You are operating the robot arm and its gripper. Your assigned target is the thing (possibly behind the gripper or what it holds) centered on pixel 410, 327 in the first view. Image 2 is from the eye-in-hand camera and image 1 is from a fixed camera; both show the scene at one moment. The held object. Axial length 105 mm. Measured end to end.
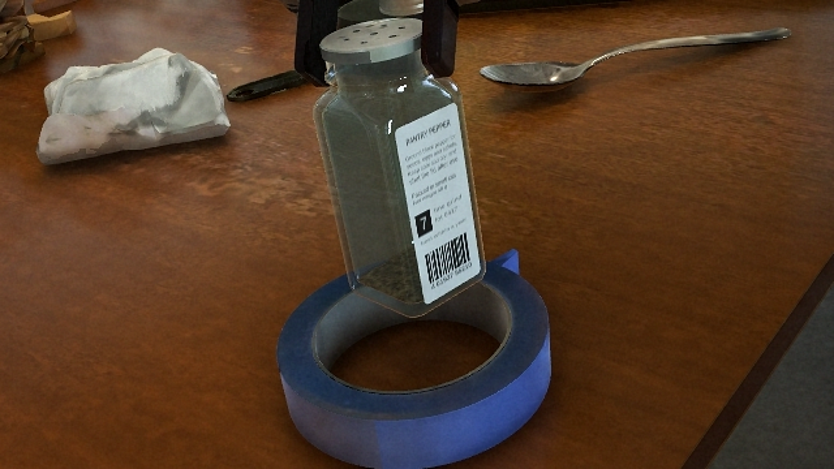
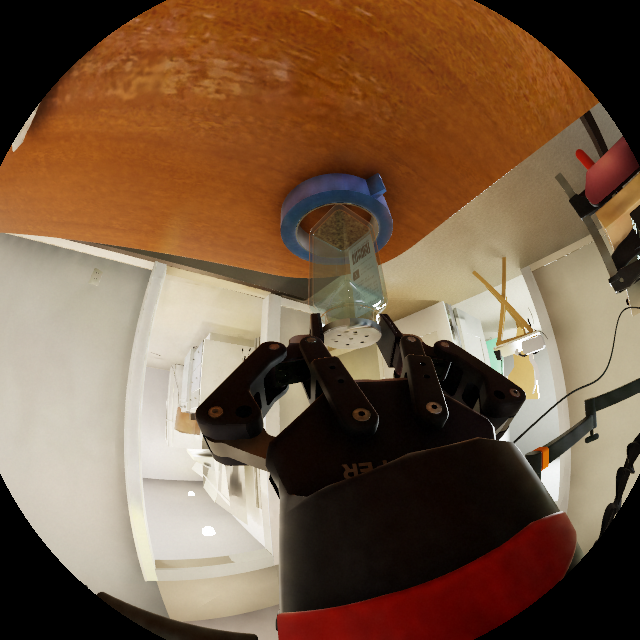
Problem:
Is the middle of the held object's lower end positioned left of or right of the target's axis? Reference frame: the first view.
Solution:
Right

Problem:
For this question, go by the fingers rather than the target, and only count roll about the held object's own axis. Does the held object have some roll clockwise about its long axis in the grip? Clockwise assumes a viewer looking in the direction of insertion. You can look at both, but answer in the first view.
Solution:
Yes

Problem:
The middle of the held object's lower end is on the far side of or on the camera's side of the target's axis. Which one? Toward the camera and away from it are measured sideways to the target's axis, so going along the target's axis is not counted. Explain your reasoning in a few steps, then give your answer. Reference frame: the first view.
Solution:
The first view: leading end at [418, 284], target at [410, 327]
The second view: leading end at [340, 227], target at [337, 233]
Let g be the gap along the axis, d the offset away from the first view's camera, and s the offset to the right in the first view
s ≈ 6.1 mm
In the first view it looks 16.5 mm out along the axis: 0.81 g + 0.59 d - 0.01 s = 16.5
In the second view it looks -5.5 mm out along the axis: 0.74 g - 0.67 d - 0.1 s = -5.5
Solving: g = 8.4 mm, d = 16.6 mm
Answer: Far side

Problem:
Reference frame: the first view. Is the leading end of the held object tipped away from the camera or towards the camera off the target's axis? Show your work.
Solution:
Leading end at [418, 284]
50 mm back along its center line: [398, 171]
If it were straight, that would be at [400, 176]
The difference has a component of 5.4 px away from the camera
At about 1.22 px/mm, that's 5.4 / 1.22 = 4.4 mm
Its tail end leans asin(4.4 / 50) = 5° that way, so its leading end points towards the camera
Answer: Towards
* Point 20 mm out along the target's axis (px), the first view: [403, 286]
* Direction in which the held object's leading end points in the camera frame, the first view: [0.16, 0.88, 0.44]
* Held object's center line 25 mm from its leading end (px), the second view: [342, 247]
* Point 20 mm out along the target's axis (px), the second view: [339, 249]
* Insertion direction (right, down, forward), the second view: [-0.04, -0.92, 0.39]
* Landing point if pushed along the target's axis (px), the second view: [340, 220]
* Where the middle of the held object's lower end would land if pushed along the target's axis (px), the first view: [421, 301]
